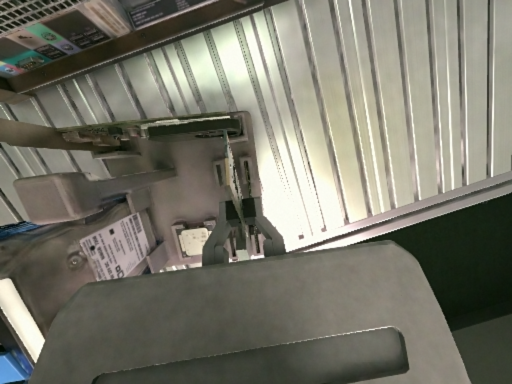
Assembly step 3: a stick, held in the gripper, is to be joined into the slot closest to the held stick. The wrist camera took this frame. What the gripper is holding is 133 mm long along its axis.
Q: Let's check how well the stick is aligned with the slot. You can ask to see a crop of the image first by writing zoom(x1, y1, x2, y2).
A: zoom(180, 150, 310, 280)
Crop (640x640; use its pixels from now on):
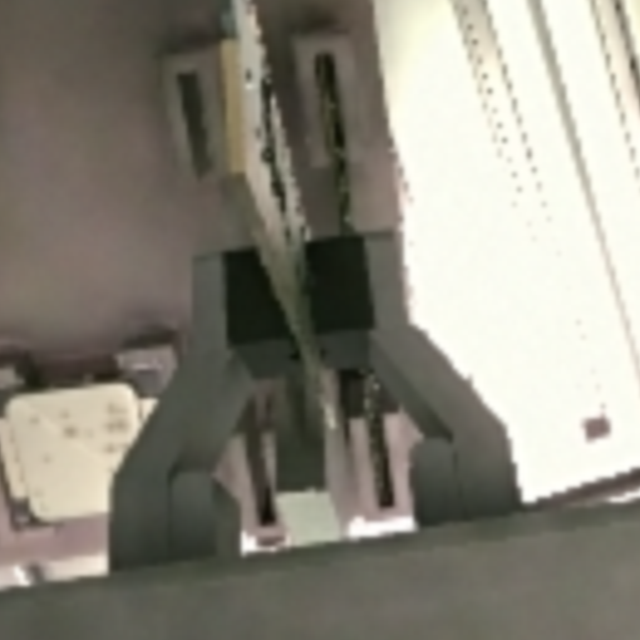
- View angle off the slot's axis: 31°
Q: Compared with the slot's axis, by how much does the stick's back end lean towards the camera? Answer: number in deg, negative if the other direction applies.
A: 18
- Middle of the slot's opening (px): (295, 384)
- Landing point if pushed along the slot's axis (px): (329, 374)
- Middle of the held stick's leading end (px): (327, 363)
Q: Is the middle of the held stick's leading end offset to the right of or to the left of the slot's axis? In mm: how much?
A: 8.8 mm right
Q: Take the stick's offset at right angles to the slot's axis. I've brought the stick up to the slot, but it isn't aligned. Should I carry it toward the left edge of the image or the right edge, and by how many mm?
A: The left edge, 8.8 mm
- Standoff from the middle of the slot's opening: 5.2 mm
